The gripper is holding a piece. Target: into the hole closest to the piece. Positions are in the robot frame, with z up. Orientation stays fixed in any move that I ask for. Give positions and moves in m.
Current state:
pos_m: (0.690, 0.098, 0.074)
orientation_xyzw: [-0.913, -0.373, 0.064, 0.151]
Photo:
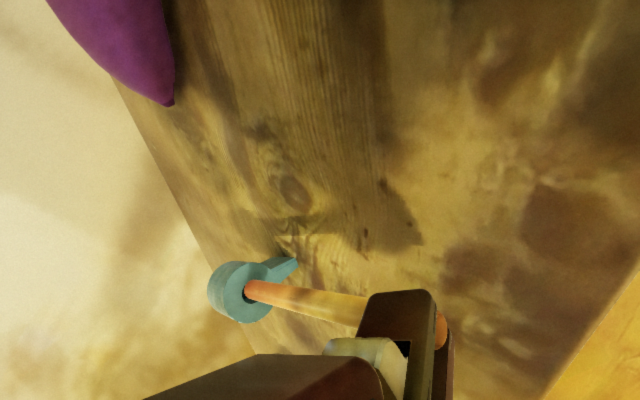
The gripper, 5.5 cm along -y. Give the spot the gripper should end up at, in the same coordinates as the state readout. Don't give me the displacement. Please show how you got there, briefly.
Now at (0.690, 0.098, 0.074)
Move by (0.000, -0.055, 0.000)
x: 0.690 + 0.000 = 0.690
y: 0.098 - 0.055 = 0.043
z: 0.074 + 0.000 = 0.074
Final answer: (0.690, 0.043, 0.074)
